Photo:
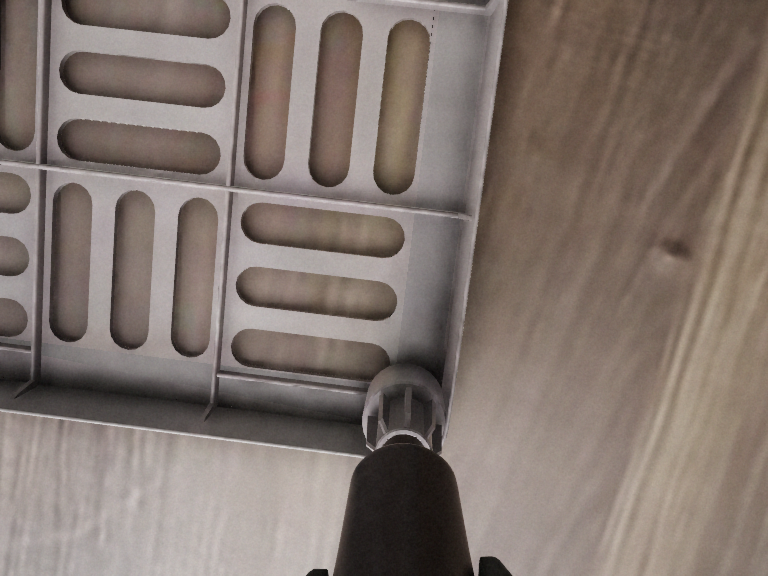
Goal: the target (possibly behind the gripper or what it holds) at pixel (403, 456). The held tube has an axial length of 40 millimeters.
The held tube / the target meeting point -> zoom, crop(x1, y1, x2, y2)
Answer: crop(280, 326, 530, 576)
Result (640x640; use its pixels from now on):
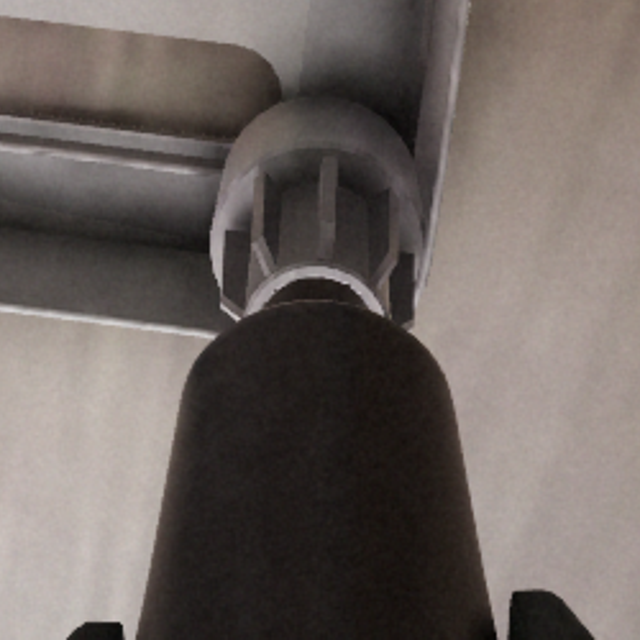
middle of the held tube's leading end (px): (316, 405)
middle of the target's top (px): (315, 333)
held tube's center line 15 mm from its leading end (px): (316, 541)
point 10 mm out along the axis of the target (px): (314, 380)
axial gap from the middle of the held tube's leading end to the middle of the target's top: 19 mm
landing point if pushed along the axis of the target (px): (317, 311)

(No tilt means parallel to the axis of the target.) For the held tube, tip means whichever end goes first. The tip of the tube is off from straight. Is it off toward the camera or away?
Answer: toward

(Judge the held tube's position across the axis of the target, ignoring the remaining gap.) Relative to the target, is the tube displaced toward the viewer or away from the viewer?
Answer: Toward the viewer

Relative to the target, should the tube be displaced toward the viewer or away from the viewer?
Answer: Away from the viewer
